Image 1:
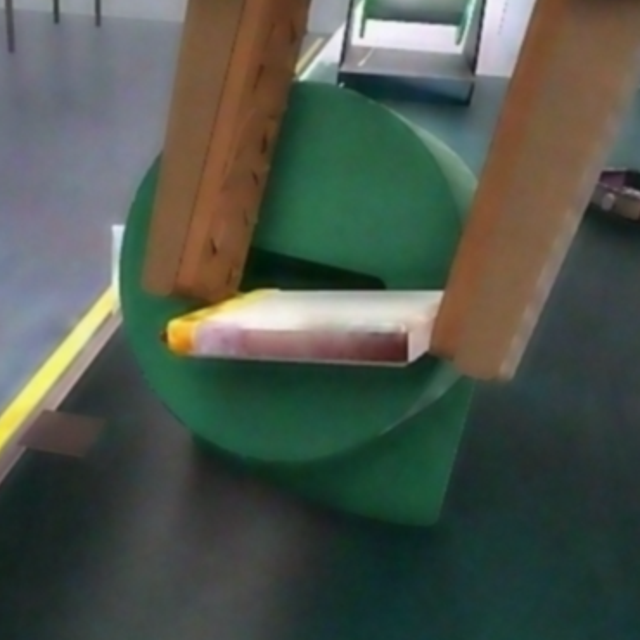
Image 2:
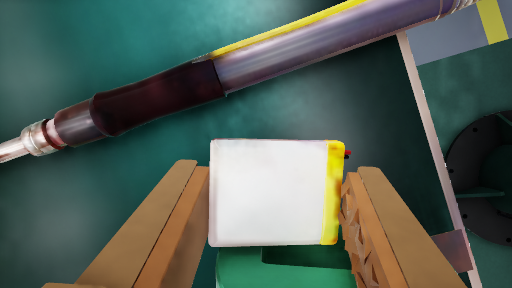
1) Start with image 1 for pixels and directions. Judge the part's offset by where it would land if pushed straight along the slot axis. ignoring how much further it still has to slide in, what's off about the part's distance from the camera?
it's too close
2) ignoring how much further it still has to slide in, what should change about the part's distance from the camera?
make it farther
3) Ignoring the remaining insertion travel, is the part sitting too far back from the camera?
No.
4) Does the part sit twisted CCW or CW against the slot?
It sits twisted 13° CCW.
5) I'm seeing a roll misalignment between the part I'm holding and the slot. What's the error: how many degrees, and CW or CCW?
13° CCW
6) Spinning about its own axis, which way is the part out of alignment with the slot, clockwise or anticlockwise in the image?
It's out anticlockwise.
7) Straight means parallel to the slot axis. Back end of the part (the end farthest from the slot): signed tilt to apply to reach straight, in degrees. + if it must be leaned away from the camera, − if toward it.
-3°
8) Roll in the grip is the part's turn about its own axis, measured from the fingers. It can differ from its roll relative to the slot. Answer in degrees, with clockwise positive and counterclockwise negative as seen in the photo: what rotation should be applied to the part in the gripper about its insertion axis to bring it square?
+13°
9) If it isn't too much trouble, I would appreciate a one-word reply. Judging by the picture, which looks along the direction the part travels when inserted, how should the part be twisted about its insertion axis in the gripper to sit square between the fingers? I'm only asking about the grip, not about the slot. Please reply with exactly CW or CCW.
CW
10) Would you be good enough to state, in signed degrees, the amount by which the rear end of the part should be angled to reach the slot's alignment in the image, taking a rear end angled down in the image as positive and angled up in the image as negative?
-12°
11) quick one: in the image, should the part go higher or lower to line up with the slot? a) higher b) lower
a
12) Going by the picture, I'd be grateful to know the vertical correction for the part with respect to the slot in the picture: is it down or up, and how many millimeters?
Up, 3 mm
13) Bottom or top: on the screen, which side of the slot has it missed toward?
bottom
